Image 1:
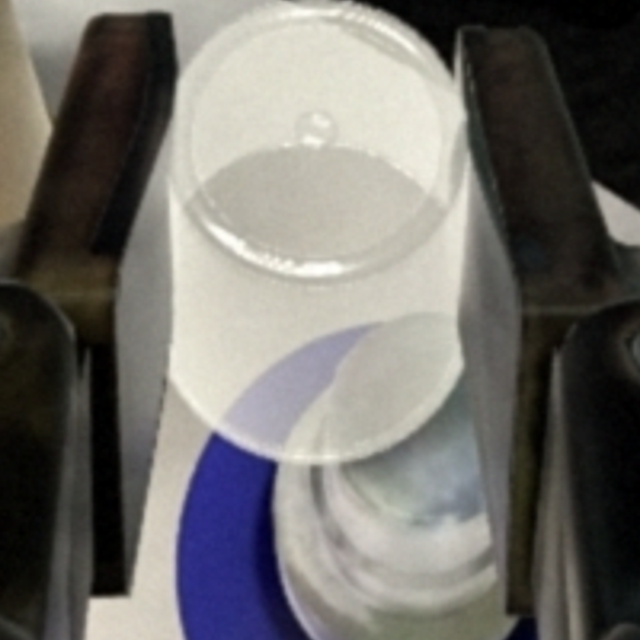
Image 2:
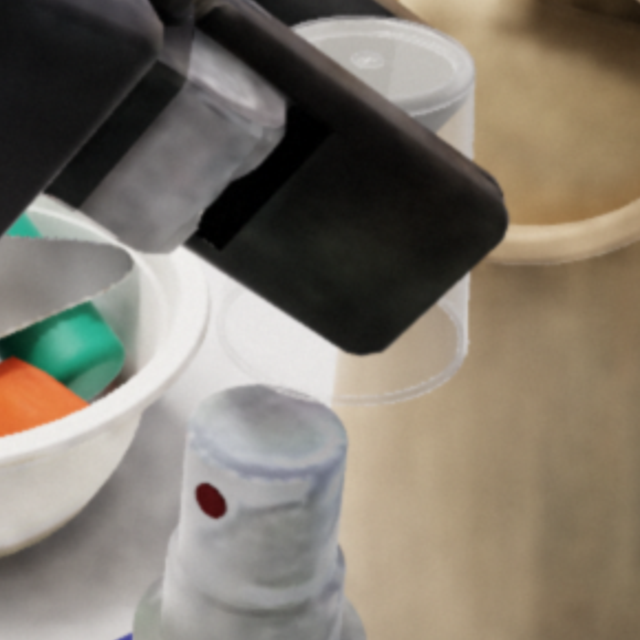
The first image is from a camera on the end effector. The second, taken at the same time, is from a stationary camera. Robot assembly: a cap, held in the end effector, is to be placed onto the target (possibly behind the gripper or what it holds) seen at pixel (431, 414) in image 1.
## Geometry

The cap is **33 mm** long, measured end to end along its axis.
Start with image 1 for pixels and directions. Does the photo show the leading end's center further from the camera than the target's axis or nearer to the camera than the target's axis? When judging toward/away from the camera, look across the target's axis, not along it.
further
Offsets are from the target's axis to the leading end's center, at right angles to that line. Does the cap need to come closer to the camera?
Yes.
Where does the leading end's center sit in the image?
[314, 292]
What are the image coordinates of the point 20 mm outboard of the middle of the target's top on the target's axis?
[447, 337]
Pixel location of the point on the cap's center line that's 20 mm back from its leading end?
[315, 202]
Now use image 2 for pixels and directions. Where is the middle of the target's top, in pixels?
[266, 429]
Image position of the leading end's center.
[340, 332]
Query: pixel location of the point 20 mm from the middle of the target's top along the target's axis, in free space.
[280, 273]
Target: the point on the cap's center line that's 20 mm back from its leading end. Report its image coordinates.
[356, 173]
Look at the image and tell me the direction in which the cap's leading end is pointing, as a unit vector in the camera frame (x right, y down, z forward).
[0.02, 0.82, 0.58]
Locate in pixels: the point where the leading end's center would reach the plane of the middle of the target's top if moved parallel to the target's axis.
[334, 378]
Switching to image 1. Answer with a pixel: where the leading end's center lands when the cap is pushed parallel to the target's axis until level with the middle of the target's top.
[314, 316]
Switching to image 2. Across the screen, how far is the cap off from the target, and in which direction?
7 mm to the right
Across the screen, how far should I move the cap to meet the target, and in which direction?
7 mm to the left
